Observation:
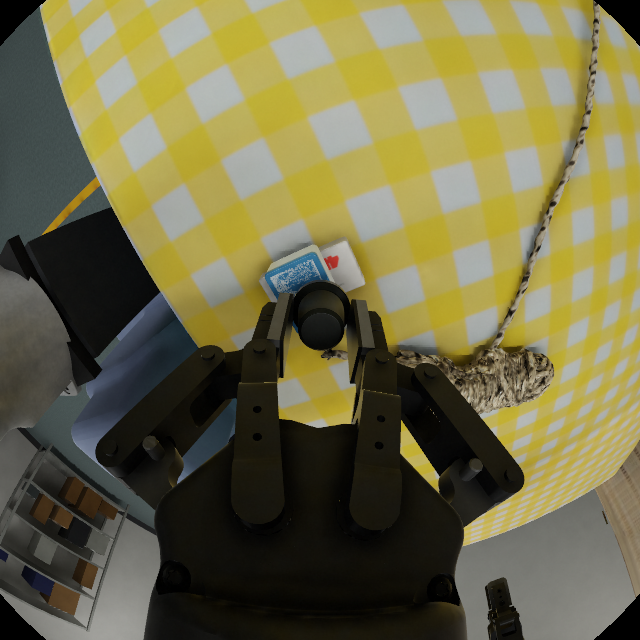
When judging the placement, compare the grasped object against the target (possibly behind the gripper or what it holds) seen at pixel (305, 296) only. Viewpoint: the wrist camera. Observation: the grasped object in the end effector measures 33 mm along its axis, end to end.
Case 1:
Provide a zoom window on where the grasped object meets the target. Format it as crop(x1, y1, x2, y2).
crop(200, 190, 400, 390)
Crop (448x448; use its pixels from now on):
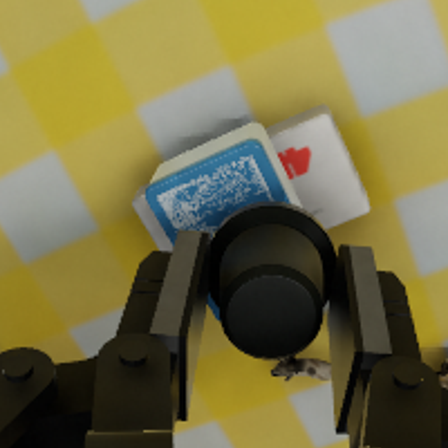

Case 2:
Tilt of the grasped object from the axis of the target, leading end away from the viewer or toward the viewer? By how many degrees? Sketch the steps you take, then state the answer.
If it were straight, the grasped object would be seen about 28° from end-on
It's seen about 18° from end-on
Its back end leans 28 - 18 = 10° toward the viewer, so its leading end points away from the viewer
=> Away, 10°

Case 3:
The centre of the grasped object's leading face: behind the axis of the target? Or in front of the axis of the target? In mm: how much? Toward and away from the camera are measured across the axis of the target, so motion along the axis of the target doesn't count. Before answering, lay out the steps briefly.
Leading end at (270, 262), target at (237, 239)
Gap along the axis ≈ 4.5 mm
Pushed straight on, it lands at (271, 253)
Its miss has a component of 10.7 px away from the viewer
Scale that way ≈ 3.63 px/mm
Offset = 10.7 / 3.63 = 2.9 mm
=> Behind, 2.9 mm

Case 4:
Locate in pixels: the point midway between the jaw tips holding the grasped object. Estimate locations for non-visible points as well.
(270, 289)

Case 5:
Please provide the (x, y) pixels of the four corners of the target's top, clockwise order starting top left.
(138, 191), (257, 137), (330, 286), (220, 328)

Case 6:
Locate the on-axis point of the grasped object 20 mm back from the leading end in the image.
(270, 292)

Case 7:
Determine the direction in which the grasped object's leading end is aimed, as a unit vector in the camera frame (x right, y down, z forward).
[0.00, -0.36, 0.93]

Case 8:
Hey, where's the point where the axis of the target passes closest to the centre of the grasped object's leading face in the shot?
(235, 248)

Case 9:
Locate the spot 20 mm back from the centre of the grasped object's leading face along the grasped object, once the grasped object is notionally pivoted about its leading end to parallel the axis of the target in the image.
(268, 306)

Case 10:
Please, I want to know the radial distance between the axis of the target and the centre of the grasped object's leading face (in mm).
9.1 mm

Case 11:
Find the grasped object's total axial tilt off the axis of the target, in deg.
10°
